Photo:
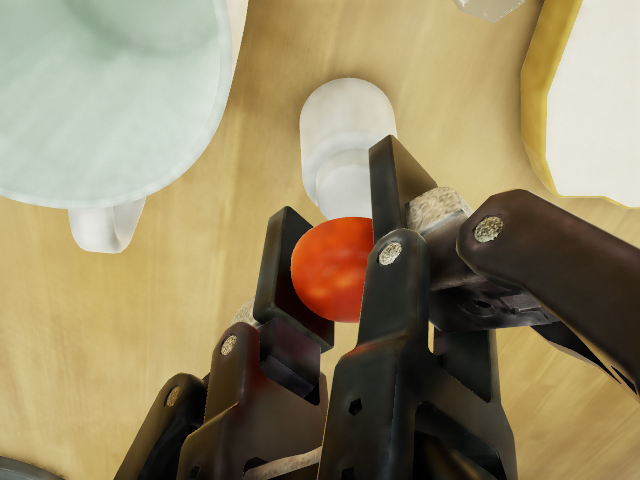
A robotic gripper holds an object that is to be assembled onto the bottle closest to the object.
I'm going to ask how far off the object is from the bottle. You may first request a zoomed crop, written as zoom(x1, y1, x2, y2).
zoom(240, 110, 500, 370)
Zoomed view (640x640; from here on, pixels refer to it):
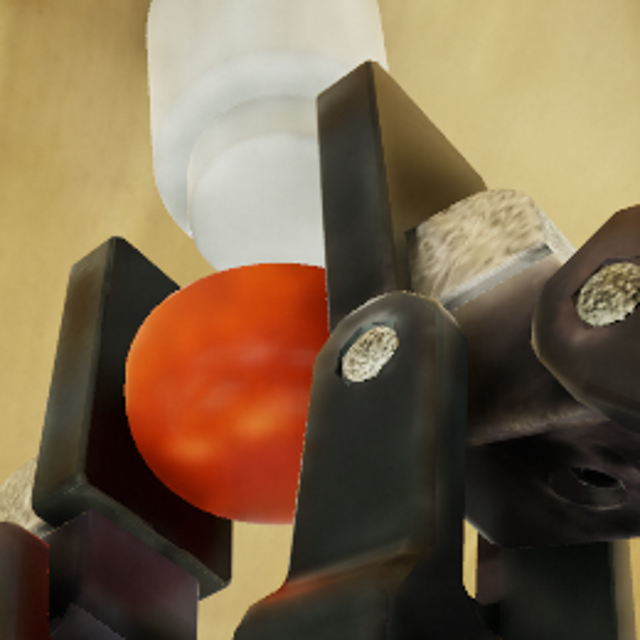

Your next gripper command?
Tilt the object's rear end 3° right and 5° closer to the camera, pivoting on its leading end. Move the object 2 mm right and 1 mm farther from the camera. Then push it straight on.
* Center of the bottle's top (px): (281, 218)
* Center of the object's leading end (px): (277, 373)
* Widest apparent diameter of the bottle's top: 188 px
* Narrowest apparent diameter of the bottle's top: 155 px
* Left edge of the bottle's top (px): (187, 227)
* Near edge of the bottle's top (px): (274, 135)
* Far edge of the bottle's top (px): (287, 293)
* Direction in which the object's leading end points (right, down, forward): [0.03, -0.69, 0.73]
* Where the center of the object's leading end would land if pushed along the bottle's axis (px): (264, 212)
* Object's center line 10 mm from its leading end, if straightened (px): (282, 443)
